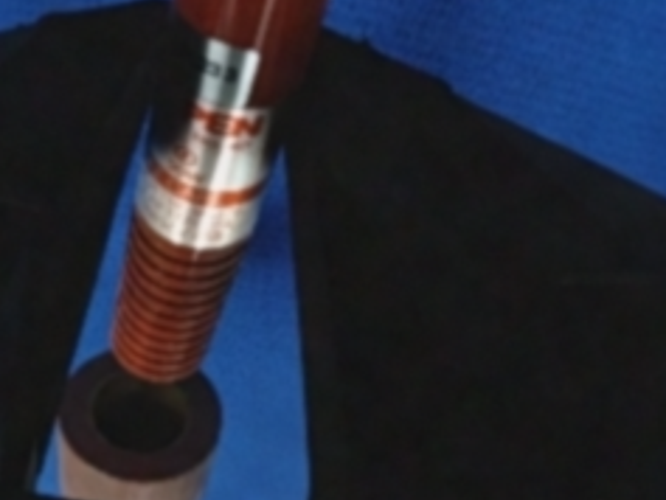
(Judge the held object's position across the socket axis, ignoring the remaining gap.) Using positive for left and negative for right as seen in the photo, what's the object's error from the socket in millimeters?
-1.9 mm
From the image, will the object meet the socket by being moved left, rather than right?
Yes
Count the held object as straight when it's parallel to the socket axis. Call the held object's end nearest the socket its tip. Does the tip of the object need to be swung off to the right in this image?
Yes.
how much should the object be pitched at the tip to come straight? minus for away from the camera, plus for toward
+5.0°
